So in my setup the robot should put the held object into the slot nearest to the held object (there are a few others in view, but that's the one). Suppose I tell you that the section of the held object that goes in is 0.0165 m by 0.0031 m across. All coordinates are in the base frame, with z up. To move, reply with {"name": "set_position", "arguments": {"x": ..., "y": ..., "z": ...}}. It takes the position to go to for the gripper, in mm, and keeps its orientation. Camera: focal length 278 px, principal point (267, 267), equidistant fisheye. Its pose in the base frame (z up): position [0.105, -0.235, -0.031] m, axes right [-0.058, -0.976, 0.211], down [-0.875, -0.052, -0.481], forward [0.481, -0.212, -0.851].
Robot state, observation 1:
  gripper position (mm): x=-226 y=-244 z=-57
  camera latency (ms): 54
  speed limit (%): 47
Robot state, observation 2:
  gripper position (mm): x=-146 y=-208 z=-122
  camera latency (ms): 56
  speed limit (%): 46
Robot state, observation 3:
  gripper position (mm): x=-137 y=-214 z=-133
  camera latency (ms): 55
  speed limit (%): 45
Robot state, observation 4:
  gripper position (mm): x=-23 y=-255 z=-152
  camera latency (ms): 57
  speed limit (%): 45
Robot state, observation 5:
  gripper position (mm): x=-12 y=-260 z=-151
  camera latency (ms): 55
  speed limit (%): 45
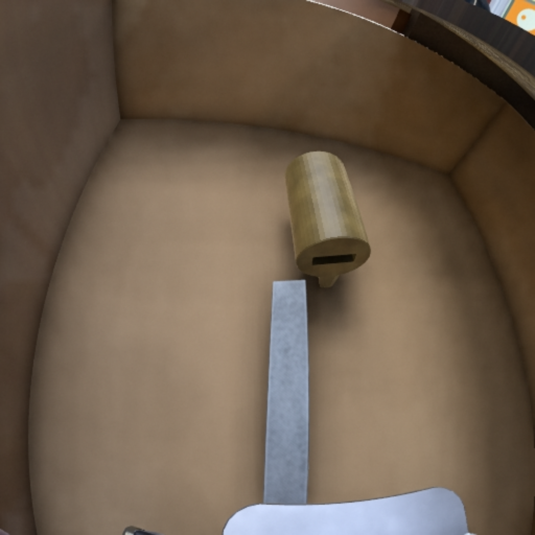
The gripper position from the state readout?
x=-12 y=-260 z=-151
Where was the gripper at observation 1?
x=-226 y=-244 z=-57
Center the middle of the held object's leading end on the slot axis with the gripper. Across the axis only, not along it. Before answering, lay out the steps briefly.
Now at x=-12 y=-260 z=-151
Move by x=0 y=-20 z=10
x: -12 + 0 = -12
y: -260 - 20 = -280
z: -151 + 10 = -141
So: {"name": "set_position", "arguments": {"x": -12, "y": -280, "z": -141}}
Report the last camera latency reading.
55 ms
